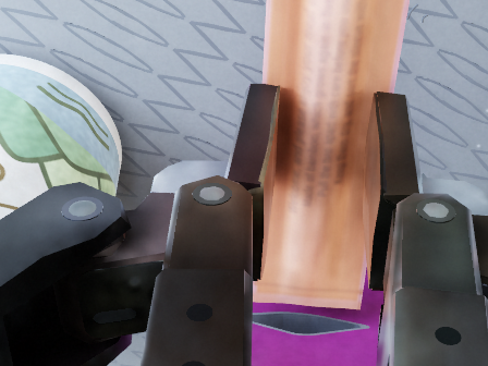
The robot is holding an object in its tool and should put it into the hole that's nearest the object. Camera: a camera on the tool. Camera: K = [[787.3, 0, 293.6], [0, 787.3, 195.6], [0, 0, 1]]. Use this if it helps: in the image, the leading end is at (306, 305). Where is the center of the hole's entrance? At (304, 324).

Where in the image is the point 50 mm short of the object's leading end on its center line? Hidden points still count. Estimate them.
(324, 129)

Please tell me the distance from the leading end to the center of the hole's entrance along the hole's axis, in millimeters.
8.4 mm

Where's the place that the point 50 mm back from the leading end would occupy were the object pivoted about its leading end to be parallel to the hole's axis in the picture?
(323, 133)

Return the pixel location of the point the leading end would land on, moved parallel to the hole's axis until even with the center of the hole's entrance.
(303, 328)

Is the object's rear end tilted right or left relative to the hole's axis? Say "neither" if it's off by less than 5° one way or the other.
neither

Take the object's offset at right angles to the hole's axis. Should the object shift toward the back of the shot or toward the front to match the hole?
Toward the back

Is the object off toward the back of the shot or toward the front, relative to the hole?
Toward the front

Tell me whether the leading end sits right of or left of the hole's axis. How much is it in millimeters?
Left, 0.1 mm

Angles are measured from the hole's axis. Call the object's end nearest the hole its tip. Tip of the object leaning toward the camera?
Yes
